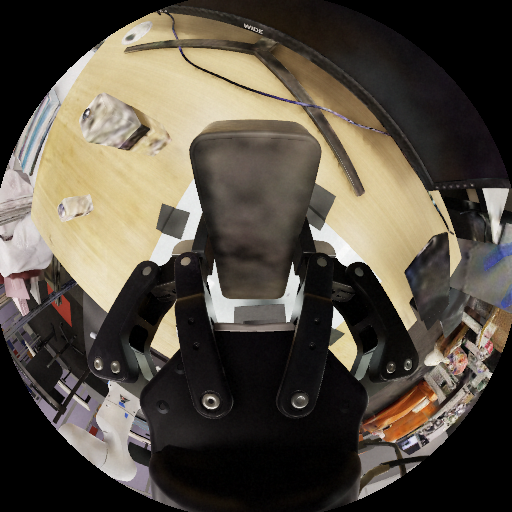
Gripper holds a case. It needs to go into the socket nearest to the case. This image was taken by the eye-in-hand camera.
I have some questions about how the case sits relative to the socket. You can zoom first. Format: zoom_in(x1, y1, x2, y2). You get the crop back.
zoom_in(60, 100, 370, 410)
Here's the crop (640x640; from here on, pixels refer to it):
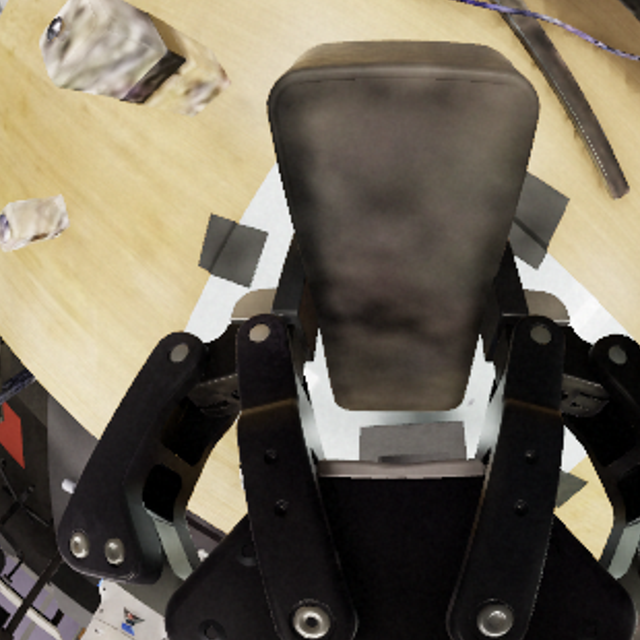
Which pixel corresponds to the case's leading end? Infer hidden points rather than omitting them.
[398, 383]
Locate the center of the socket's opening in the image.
[414, 473]
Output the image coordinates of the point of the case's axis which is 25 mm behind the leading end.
[398, 349]
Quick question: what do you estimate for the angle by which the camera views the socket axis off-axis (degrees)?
17.5
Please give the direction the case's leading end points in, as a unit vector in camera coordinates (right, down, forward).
[-0.02, 0.64, 0.77]
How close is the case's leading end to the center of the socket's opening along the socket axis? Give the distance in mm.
Unclear at this size: about 117 to 146 mm. A closer look would help.
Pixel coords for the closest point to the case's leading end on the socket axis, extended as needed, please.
[399, 381]
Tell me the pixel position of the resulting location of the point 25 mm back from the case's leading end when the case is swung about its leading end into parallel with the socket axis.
[392, 348]
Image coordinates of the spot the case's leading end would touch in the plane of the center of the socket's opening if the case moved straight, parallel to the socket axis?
[413, 474]
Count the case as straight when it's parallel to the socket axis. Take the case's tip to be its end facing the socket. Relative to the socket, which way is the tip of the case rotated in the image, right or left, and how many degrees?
Left, 5.0 degrees
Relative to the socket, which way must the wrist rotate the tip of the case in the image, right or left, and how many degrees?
Right, 5.0 degrees
